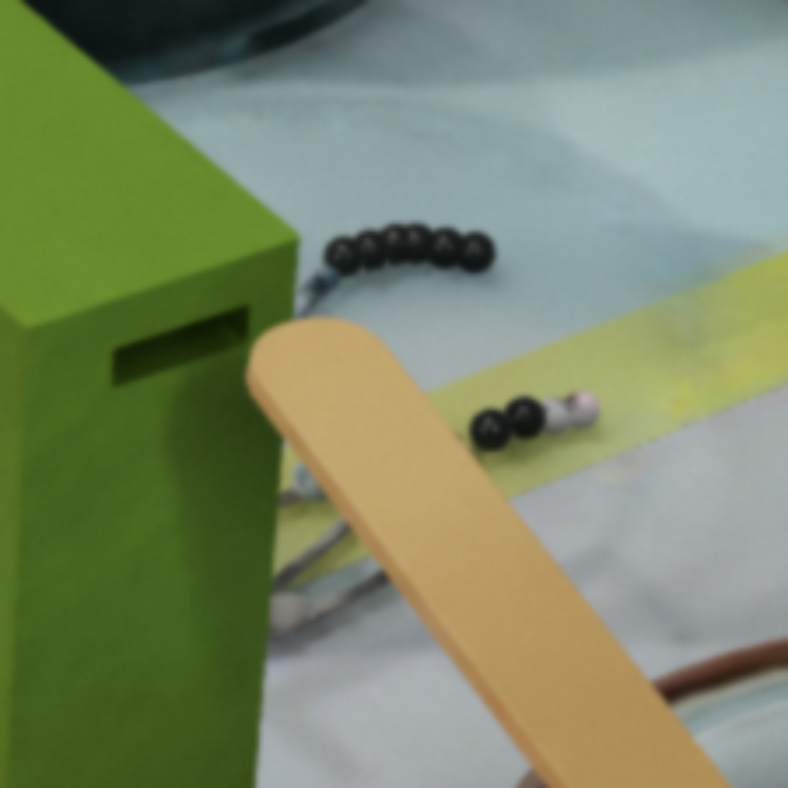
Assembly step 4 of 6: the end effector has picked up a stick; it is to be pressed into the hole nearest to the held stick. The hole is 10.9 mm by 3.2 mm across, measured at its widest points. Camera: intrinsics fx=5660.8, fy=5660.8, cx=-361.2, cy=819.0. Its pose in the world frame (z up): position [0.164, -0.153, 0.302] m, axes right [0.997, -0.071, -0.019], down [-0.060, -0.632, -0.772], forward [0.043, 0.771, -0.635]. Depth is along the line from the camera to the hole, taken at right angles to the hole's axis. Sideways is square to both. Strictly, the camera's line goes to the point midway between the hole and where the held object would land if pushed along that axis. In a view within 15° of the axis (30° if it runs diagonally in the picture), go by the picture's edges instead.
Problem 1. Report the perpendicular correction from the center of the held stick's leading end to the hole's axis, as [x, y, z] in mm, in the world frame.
[1.1, 0.5, -9.6]
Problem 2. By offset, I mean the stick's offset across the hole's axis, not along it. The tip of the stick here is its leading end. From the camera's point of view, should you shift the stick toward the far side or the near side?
The far side
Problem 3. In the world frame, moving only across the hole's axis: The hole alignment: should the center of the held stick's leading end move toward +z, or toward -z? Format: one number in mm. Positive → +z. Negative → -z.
-10
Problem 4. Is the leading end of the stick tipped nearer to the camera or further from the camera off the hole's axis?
Nearer
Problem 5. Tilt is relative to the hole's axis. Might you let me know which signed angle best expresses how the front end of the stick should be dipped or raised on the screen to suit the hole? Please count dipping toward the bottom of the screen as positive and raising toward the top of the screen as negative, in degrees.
+9°
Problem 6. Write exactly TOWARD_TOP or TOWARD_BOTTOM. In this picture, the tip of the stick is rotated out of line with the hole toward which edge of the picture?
TOWARD_TOP
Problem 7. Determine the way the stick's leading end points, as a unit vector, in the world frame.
[-0.37, 0.91, 0.18]
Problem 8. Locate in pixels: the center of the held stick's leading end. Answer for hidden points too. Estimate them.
(288, 330)
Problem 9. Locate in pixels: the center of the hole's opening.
(180, 346)
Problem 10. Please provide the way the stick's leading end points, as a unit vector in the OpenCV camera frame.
[-0.43, -0.70, 0.57]
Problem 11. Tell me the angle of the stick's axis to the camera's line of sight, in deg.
55°
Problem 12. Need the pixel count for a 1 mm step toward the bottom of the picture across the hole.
15.0
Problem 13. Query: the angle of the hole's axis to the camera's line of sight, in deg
48°
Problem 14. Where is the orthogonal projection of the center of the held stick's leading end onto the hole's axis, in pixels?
(295, 447)
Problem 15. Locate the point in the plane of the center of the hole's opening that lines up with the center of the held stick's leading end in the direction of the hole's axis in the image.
(171, 230)
